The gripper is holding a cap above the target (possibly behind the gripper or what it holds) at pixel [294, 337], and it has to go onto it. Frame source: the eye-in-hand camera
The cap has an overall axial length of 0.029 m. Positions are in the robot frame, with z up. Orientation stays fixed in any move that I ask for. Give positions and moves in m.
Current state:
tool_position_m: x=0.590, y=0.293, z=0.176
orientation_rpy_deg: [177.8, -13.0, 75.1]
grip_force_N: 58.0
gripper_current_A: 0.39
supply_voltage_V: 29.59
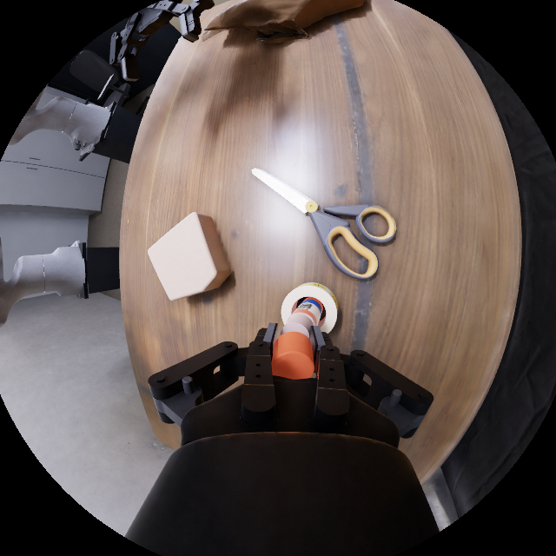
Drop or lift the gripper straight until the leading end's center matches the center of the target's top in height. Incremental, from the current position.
x=0.000, y=0.000, z=-0.014
